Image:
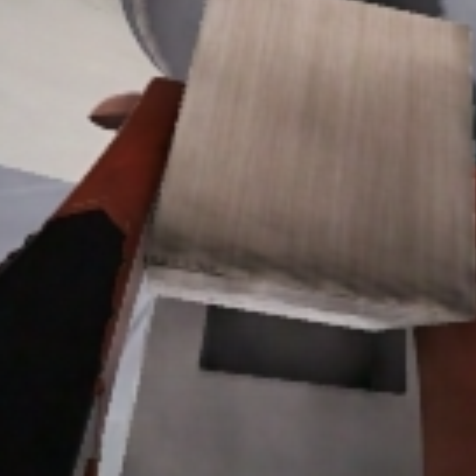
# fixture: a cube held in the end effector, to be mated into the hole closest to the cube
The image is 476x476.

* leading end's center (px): [279, 193]
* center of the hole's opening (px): [313, 266]
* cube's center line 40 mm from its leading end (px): [321, 139]
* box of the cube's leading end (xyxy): [145, 73, 386, 331]
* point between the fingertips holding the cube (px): [299, 145]
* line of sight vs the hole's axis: 18°
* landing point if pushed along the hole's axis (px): [255, 221]
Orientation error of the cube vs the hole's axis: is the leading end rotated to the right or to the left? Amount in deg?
right, 3°
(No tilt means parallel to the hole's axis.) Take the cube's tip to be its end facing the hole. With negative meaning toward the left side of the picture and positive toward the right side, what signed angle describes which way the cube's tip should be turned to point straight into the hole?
-3°
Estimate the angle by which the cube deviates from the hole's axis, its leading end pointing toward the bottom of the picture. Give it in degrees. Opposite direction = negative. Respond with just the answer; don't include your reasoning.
-2
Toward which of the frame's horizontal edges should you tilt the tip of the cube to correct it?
Toward the bottom edge
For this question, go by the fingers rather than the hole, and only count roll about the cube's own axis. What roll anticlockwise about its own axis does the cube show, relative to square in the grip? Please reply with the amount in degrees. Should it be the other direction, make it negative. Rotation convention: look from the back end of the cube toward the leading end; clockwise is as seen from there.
-1
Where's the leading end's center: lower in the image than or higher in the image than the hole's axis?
higher
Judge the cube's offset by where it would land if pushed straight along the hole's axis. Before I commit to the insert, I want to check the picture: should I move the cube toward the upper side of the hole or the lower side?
Move it toward the lower side in the picture.
